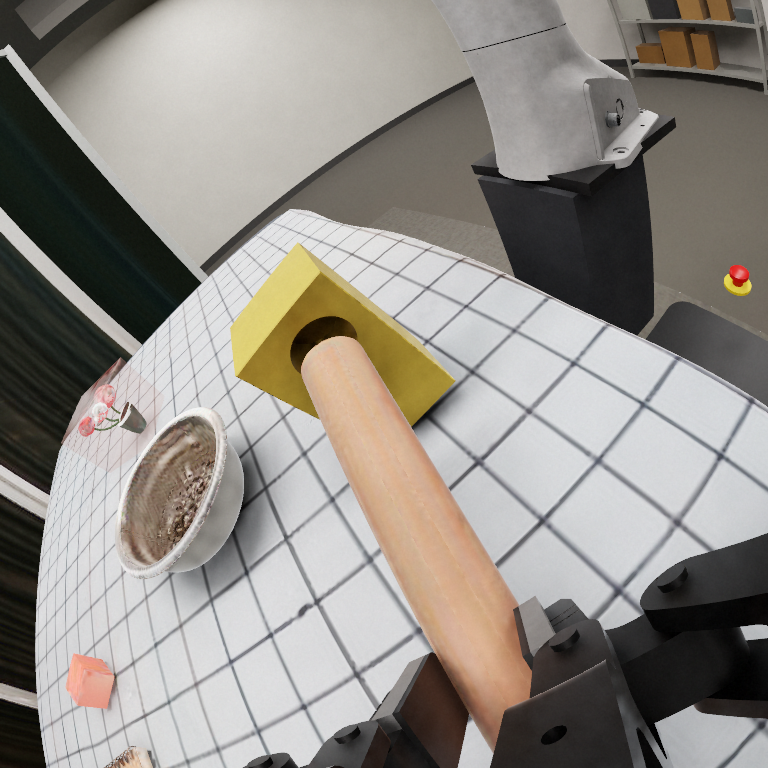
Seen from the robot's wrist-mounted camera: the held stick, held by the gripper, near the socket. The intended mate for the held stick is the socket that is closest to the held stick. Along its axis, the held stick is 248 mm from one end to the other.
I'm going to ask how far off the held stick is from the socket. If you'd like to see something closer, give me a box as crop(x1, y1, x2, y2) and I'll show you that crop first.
crop(170, 220, 550, 600)
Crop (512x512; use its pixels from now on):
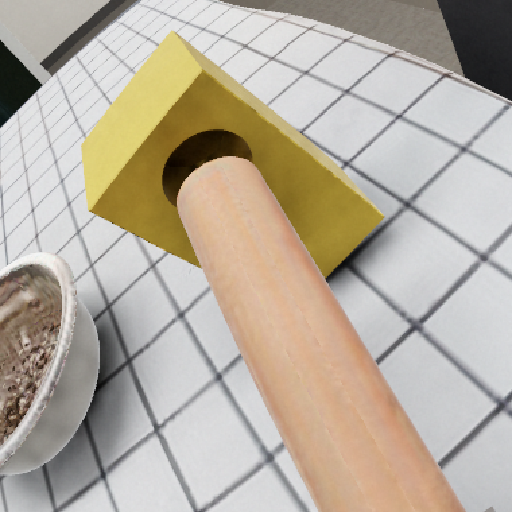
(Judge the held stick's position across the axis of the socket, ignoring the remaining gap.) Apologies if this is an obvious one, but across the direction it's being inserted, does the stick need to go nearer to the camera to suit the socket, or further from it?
further
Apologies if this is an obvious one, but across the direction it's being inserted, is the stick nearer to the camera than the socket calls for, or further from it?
nearer
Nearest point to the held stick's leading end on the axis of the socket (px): [223, 201]
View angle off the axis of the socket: 33°
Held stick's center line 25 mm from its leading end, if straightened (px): [240, 234]
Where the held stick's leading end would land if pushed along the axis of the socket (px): [200, 158]
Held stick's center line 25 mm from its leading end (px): [246, 247]
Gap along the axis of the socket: 18.2 mm
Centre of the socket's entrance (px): [208, 173]
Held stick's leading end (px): [215, 186]
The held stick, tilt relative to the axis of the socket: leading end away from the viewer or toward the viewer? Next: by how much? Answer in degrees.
Toward, 13°
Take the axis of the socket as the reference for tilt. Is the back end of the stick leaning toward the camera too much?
No
